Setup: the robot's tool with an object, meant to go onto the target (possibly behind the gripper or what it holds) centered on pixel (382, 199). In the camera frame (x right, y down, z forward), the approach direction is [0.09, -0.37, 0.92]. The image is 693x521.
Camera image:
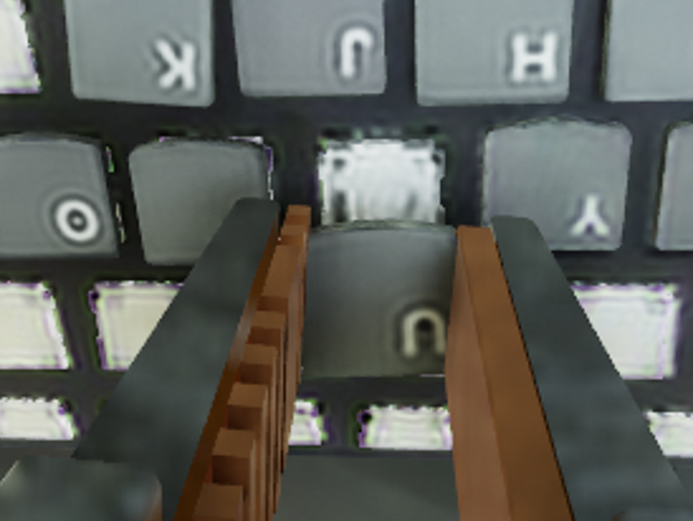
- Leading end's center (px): (378, 294)
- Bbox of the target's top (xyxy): [316, 142, 444, 252]
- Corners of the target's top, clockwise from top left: (316, 144), (444, 142), (444, 252), (324, 252)
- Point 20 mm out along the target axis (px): (374, 296)
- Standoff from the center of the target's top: 15.0 mm
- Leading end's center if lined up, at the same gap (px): (376, 267)
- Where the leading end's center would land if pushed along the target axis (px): (383, 222)
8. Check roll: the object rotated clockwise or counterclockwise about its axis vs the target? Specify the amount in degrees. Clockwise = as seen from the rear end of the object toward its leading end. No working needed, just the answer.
Counterclockwise, 1 degree
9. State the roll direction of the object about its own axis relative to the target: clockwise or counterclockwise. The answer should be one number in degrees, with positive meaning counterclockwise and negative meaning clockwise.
1
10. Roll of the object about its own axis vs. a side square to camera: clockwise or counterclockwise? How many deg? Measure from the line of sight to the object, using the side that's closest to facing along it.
Counterclockwise, 4 degrees
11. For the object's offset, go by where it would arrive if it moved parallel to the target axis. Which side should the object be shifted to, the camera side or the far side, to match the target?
The camera side, 2.9 mm.
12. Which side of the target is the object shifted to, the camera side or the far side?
The far side, 2.9 mm.
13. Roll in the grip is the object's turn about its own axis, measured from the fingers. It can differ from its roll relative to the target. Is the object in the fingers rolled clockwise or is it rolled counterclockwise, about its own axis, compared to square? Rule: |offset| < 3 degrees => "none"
Counterclockwise
